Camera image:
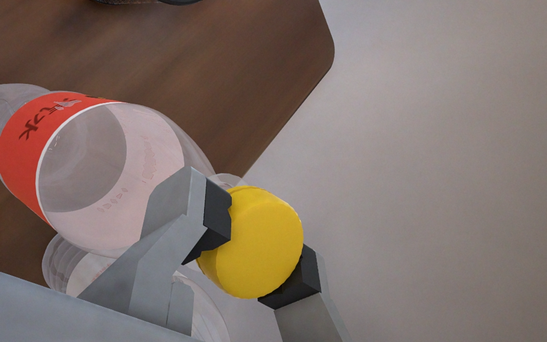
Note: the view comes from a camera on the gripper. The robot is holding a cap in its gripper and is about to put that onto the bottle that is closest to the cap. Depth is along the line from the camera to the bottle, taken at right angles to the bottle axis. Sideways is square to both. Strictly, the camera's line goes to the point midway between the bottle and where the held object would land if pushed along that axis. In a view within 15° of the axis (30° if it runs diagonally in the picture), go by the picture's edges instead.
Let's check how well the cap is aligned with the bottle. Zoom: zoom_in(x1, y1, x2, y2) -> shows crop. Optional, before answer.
zoom_in(130, 120, 340, 330)
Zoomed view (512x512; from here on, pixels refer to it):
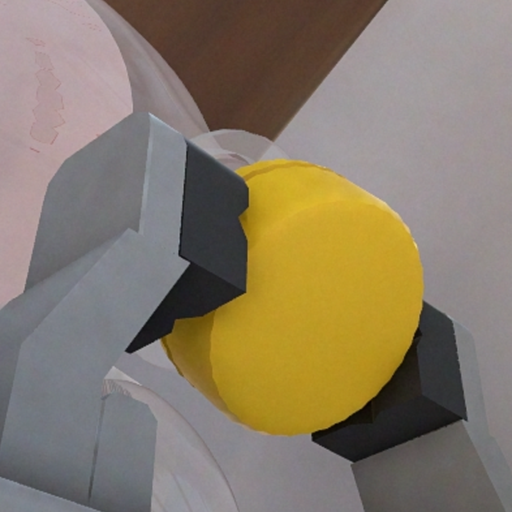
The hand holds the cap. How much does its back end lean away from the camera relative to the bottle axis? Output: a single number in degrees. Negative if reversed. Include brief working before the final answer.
If it were straight, the cap would be seen about 47° from end-on
It's seen about 37° from end-on
Its back end leans 47 - 37 = 10° towards the camera, so its leading end points away from the camera
So: -10
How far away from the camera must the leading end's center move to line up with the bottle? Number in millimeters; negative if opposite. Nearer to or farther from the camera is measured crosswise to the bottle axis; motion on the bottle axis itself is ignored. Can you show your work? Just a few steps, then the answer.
Leading end at (265, 275), bottle at (222, 255)
Gap along the axis ≈ 8.8 mm
Pushed straight on, it lands at (221, 255)
Its miss has a component of 0.3 px towards the camera
Scale that way ≈ 5.45 px/mm
Offset = 0.3 / 5.45 = 0.1 mm
So: 0.1
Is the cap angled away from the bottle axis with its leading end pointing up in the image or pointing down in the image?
Up
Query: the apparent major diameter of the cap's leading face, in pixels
249 px
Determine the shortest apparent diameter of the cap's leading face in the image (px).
196 px
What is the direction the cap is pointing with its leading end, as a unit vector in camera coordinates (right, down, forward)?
[-0.55, -0.24, 0.80]
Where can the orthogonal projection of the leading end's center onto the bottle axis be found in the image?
(265, 275)
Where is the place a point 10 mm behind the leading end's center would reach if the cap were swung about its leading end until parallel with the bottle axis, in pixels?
(320, 301)
